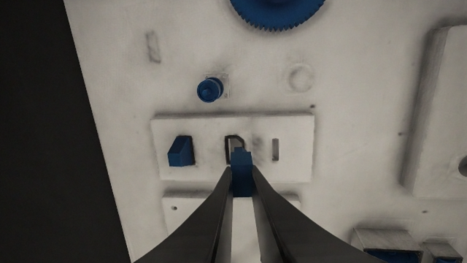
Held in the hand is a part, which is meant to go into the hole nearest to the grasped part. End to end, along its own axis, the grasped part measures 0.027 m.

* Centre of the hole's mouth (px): (235, 150)
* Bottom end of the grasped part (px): (240, 158)
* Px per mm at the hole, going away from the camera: 1.3
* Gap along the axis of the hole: 14.3 mm
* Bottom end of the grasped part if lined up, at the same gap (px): (232, 158)
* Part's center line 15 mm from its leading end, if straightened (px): (238, 169)
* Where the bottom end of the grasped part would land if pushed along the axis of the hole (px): (242, 149)
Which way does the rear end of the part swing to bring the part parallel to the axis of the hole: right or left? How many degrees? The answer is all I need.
8° left
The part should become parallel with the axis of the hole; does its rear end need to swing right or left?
Left
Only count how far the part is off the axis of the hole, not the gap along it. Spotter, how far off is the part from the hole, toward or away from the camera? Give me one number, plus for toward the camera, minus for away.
+1.8 mm
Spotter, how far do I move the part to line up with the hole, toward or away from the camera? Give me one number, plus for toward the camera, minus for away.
-1.8 mm
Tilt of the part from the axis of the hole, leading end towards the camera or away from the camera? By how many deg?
1° towards
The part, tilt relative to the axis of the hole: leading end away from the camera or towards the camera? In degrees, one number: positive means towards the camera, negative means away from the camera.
1
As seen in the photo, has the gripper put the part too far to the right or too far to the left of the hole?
It has put it too far to the right.
